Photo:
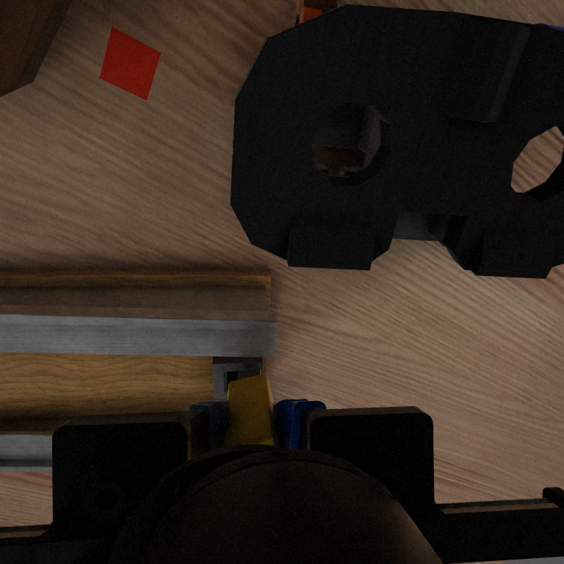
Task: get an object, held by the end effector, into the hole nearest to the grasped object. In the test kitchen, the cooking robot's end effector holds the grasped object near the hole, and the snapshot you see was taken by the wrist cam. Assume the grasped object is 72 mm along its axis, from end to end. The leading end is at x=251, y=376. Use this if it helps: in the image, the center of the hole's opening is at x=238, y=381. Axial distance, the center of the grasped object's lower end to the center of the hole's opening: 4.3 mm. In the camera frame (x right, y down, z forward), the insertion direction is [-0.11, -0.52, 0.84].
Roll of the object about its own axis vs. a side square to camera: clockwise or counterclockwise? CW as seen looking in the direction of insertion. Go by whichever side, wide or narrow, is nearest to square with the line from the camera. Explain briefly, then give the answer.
Across its leading end, its midline runs from x=241, y=378 to x=260, y=374
Square to the camera, that would run from x=241, y=377 to x=260, y=376
So it's rolled about 11° counterclockwise
=> Counterclockwise

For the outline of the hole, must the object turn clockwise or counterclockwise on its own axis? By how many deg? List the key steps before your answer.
Across its leading end, its midline runs from x=241, y=378 to x=260, y=374
Matched to the hole, that would run from x=241, y=376 to x=260, y=376
So it's rolled about 14° counterclockwise
=> Clockwise, 14°

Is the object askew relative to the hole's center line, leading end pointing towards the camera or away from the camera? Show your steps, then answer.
Leading end at x=251, y=376
50 mm back along its center line: x=252, y=430
If it were straight, that would be at x=255, y=457
The difference has a component of 22.4 px towards the camera
At about 1.43 px/mm, that's 22.4 / 1.43 = 15.7 mm
Its back end leans asin(15.7 / 50) = 18° that way, so its leading end points away from the camera
=> Away

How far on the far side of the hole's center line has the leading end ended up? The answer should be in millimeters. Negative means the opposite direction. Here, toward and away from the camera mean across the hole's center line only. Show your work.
Leading end at x=251, y=376, hole at x=238, y=381
Gap along the axis ≈ 4.3 mm
Pushed straight in, it lands at x=250, y=371
Its miss has a component of 9.4 px towards the camera
Scale that way ≈ 1.27 px/mm
Offset = 9.4 / 1.27 = 7.4 mm
=> -7.4

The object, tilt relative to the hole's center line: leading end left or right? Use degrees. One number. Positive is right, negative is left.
1

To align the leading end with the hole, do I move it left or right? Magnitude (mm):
Left, 7.5 mm

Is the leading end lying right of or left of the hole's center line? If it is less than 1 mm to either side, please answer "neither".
Right
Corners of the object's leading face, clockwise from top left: x=239, y=370, x=258, y=365, x=262, y=383, x=243, y=387
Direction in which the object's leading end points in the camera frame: [-0.09, -0.23, 0.97]
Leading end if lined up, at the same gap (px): x=238, y=386
